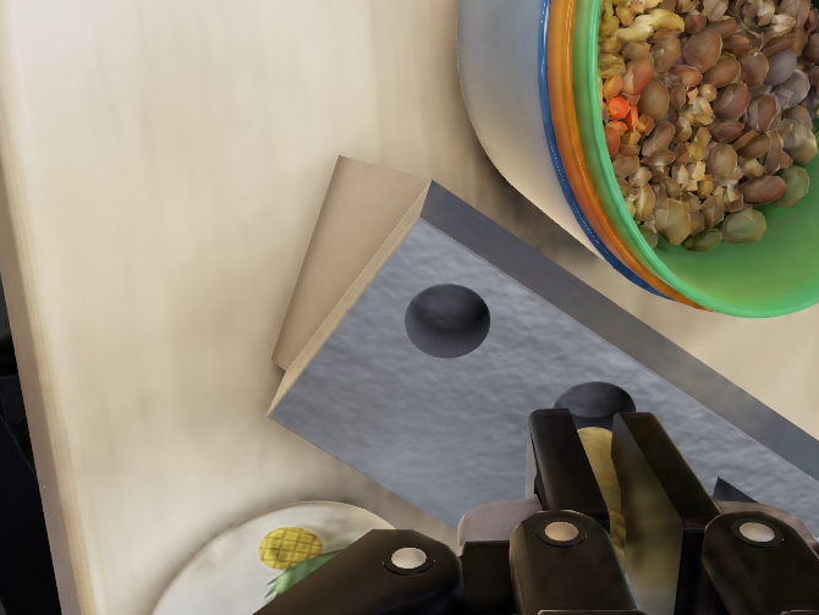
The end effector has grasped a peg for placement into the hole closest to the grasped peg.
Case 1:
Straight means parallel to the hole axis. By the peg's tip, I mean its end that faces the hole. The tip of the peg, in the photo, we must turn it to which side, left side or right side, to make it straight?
right
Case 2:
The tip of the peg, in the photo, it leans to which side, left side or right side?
left
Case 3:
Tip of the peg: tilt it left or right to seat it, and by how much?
Right by 3°
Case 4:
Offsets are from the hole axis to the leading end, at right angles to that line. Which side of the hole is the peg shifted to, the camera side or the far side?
The camera side, 8.6 mm.
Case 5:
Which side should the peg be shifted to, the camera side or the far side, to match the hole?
The far side, 8.6 mm.
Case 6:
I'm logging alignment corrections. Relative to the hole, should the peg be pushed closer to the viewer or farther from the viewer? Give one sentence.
It should be pushed farther from the viewer.
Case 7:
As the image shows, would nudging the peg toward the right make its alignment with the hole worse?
No
